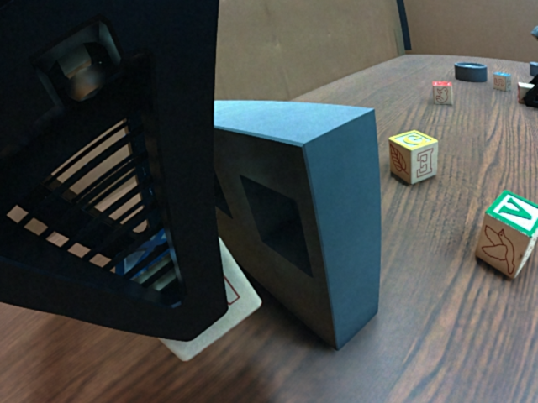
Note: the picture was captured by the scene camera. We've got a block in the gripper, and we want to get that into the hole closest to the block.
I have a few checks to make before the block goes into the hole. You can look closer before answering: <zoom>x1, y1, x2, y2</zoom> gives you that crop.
<zoom>130, 70, 390, 330</zoom>
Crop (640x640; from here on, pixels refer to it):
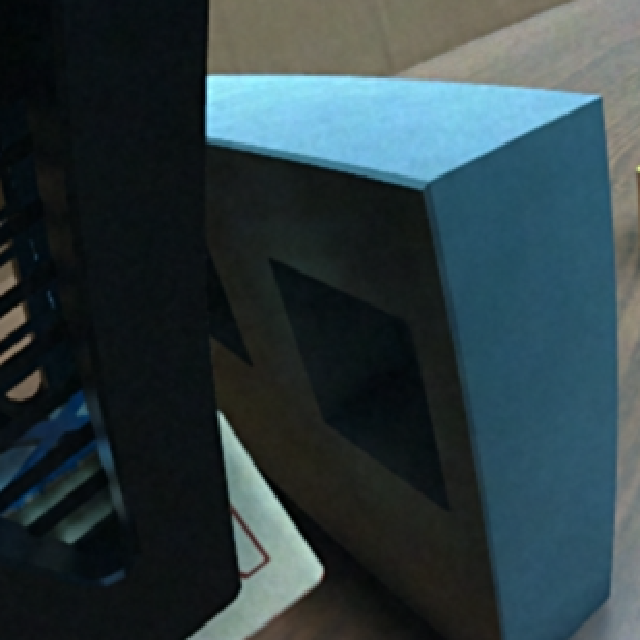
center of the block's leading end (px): (224, 447)
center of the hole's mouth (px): (357, 382)
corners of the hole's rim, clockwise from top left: (267, 255), (409, 322), (451, 515), (323, 421)
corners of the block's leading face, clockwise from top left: (135, 333), (199, 374), (332, 577), (240, 494)
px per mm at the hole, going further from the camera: 2.7
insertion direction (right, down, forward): [0.79, -0.48, 0.40]
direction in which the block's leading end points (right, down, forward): [0.76, -0.54, 0.35]
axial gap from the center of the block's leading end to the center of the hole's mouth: 20.3 mm
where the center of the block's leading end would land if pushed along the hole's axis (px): (350, 368)

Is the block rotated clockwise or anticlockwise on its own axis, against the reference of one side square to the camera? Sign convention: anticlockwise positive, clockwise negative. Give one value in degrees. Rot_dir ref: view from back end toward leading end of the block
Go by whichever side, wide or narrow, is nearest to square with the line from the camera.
-25

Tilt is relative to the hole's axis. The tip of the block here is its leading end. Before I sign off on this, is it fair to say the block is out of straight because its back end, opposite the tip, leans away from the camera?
Yes

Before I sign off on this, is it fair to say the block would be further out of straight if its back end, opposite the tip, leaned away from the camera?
Yes

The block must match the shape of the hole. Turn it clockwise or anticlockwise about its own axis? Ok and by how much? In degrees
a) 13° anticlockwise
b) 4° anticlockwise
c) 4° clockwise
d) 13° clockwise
d

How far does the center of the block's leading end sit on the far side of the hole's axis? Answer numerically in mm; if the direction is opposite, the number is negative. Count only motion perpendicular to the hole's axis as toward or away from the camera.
-0.8

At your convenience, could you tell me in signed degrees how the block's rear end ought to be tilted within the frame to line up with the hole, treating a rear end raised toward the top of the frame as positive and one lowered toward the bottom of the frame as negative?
+4°

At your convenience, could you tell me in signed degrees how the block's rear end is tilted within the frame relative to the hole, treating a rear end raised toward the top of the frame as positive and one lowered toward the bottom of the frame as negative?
-4°
